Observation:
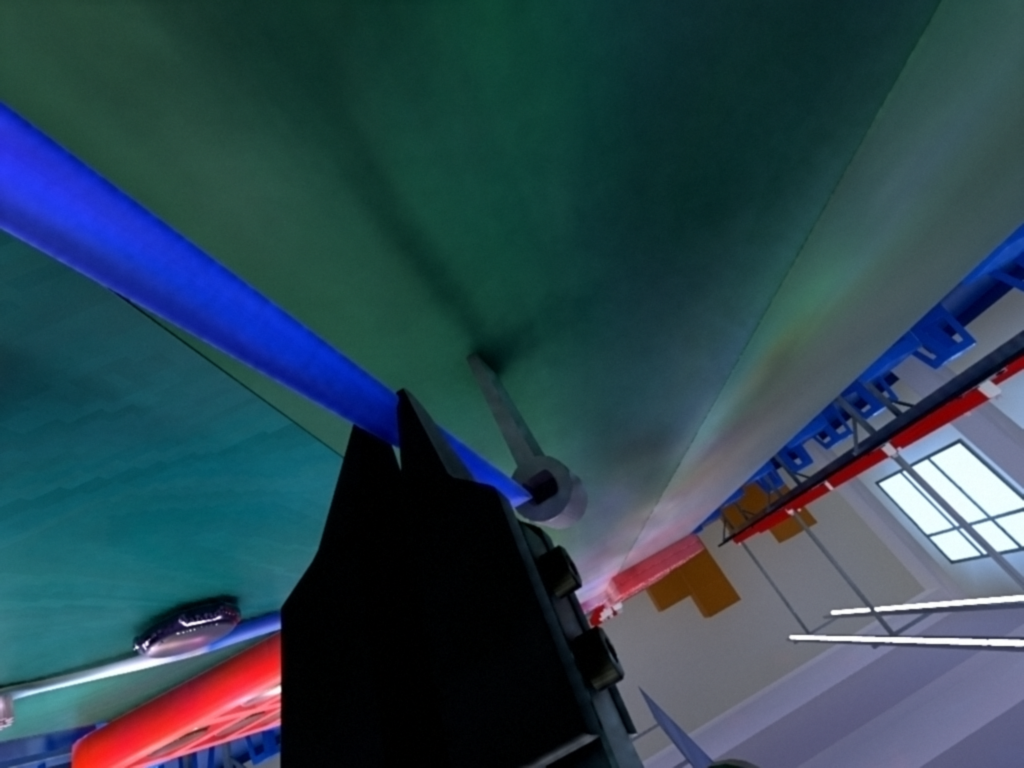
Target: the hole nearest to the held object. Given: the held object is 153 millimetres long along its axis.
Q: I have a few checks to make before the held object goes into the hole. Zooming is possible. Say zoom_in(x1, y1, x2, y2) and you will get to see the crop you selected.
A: zoom_in(460, 440, 570, 550)
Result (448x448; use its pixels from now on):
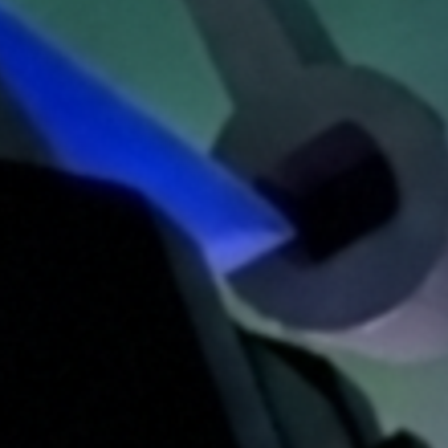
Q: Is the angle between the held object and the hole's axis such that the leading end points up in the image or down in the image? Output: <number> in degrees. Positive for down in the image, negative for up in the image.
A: 4
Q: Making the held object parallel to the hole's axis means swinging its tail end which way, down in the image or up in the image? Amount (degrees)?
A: Down, 4 deg
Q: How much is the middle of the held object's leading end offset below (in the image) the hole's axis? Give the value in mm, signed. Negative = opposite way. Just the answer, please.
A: 6.9
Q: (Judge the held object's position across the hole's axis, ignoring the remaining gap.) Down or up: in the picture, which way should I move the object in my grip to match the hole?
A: up
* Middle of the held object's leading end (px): x=252, y=254
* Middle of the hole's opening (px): x=324, y=194
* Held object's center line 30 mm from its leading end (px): x=115, y=166
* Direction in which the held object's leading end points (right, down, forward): [0.33, 0.42, 0.85]
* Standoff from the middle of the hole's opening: 2.4 mm
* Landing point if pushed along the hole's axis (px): x=261, y=258
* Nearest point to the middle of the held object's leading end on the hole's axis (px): x=316, y=189
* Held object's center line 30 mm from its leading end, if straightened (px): x=108, y=194
